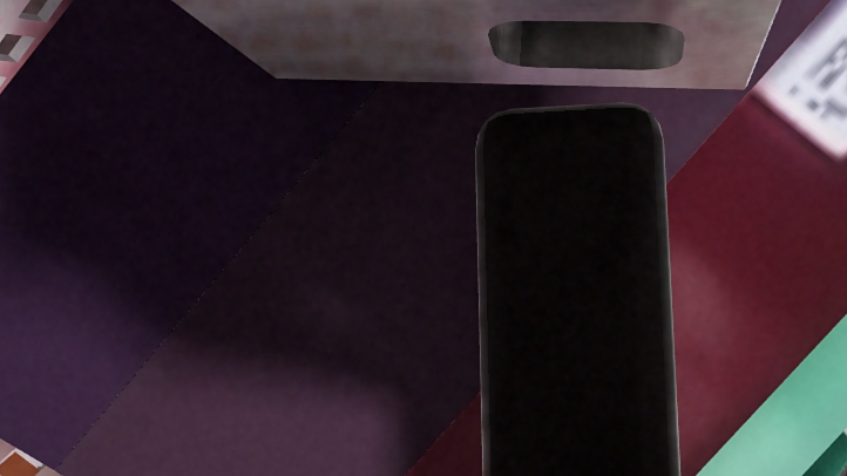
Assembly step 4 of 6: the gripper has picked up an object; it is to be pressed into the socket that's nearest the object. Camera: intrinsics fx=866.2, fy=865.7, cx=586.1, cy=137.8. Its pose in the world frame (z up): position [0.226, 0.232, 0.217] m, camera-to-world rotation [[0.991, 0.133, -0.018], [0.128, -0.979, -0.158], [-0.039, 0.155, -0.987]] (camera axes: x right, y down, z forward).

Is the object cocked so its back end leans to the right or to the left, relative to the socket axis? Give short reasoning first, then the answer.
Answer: Leading end at [567, 113]
30 mm back along its center line: [577, 352]
If it were straight, that would be at [555, 352]
The difference has a component of 21.3 px to the right
At about 8.28 px/mm, that's 21.3 / 8.28 = 2.6 mm
Its back end leans asin(2.6 / 30) = 5° that way, so its leading end points to the left
Answer: right
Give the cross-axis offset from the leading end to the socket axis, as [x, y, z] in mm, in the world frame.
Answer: [1.9, 1.7, 3.6]
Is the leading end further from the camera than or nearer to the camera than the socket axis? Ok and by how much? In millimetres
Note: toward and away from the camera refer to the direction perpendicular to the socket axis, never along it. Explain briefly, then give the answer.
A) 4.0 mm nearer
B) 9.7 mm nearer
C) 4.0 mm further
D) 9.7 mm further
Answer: Leading end at [567, 113], socket at [585, 46]
Gap along the axis ≈ 7.7 mm
Pushed straight in, it lands at [570, 56]
Its miss has a component of 10.4 px further from the camera
Scale that way ≈ 2.58 px/mm
Offset = 10.4 / 2.58 = 4.0 mm
Answer: C
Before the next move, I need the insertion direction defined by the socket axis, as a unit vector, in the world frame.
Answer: [-0.09, 0.92, -0.38]
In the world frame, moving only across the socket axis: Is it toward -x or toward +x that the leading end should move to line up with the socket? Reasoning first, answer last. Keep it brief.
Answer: Move to the right ≈ 1.8 mm, along [1.00, 0.08, -0.05]
Move further from the camera ≈ -4.0 mm, along [-0.01, -0.39, -0.92]
x: 1.8 × 1.0 + -4.0 × -0.01 = 1.8 mm
Answer: +x
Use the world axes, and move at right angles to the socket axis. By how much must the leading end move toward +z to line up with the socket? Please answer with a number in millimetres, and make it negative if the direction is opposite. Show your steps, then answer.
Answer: Move to the right ≈ 1.8 mm, along [1.00, 0.08, -0.05]
Move further from the camera ≈ -4.0 mm, along [-0.01, -0.39, -0.92]
z: 1.8 × -0.05 + -4.0 × -0.92 = 3.6 mm
Answer: 3.6
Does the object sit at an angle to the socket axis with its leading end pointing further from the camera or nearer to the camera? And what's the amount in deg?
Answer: 1° nearer
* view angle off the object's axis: 76°
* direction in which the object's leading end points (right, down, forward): [-0.04, -0.97, 0.22]
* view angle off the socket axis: 70°
